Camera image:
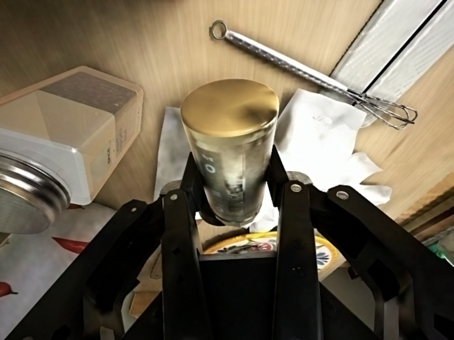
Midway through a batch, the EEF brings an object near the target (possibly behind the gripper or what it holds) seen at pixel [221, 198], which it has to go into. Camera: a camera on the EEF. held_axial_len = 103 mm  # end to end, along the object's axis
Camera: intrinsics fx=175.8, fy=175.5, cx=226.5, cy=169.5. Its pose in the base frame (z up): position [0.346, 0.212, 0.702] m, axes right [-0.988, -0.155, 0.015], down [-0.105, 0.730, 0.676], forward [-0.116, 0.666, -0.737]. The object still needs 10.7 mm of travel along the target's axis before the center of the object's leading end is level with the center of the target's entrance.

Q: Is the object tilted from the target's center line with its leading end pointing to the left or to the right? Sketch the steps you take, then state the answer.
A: Leading end at (236, 203)
50 mm back along its center line: (233, 170)
If it were straight, that would be at (237, 159)
The difference has a component of 4.5 px to the left
At about 1.37 px/mm, that's 4.5 / 1.37 = 3.3 mm
Its rear end leans asin(3.3 / 50) = 4° that way, so its leading end points to the right
So: Right
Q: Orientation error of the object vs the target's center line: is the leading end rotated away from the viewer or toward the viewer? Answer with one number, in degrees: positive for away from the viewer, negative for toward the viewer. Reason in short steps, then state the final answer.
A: If it were straight, the object would be seen about 41° from end-on
It's seen about 28° from end-on
Its rear end leans 41 - 28 = 13° toward the viewer, so its leading end points away from the viewer
So: 13
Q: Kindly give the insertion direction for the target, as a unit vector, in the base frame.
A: [-0.17, 0.98, 0.07]
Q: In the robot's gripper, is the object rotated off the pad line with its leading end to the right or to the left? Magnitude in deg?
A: Left, 1°
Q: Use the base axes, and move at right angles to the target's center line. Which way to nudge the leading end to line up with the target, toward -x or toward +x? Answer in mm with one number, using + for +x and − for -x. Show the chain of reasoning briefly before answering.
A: Move to the right ≈ -14.6 mm, along [-0.99, -0.17, 0.01]
Move away from the viewer ≈ 16.5 mm, along [-0.02, 0.07, -1.00]
x: -14.6 × -0.99 + 16.5 × -0.02 = 14.1 mm
So: 14.1
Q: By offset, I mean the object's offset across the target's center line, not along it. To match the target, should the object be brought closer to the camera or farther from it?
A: Farther
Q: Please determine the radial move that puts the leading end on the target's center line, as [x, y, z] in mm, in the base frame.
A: [14.1, 3.6, -16.6]
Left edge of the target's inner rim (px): (198, 198)
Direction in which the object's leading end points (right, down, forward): [0.08, 0.62, 0.78]
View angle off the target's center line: 42°
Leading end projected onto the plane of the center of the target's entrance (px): (235, 210)
